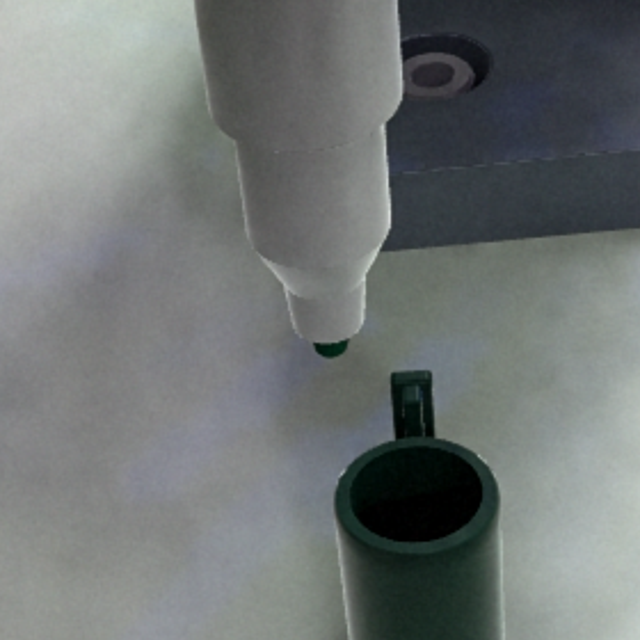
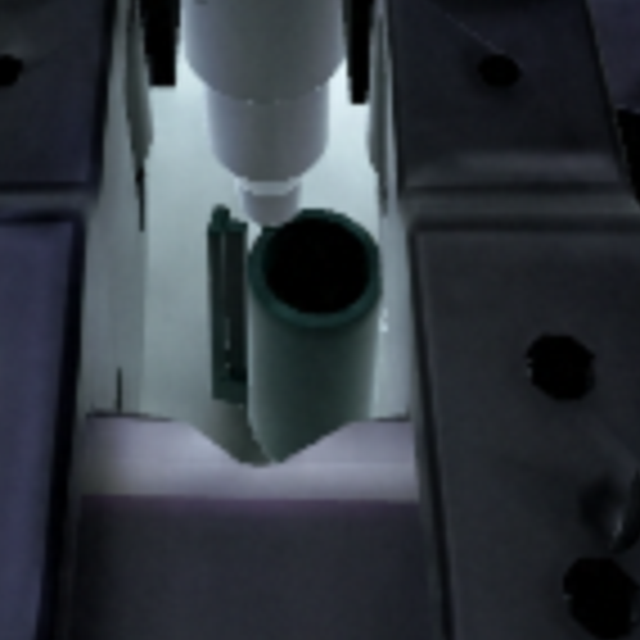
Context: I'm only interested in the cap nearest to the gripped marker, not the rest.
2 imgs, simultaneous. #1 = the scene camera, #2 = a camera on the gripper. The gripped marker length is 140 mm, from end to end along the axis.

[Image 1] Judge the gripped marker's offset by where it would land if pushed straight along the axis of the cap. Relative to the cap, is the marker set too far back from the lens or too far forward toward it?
Too far back from the lens, 5 mm.
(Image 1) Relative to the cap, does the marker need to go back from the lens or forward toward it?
Forward toward the lens, 5 mm.
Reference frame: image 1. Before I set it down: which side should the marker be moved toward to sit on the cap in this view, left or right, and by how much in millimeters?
Right, 7 millimeters
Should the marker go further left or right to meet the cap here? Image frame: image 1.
right
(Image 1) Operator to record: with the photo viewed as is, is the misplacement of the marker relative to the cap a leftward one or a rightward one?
Leftward
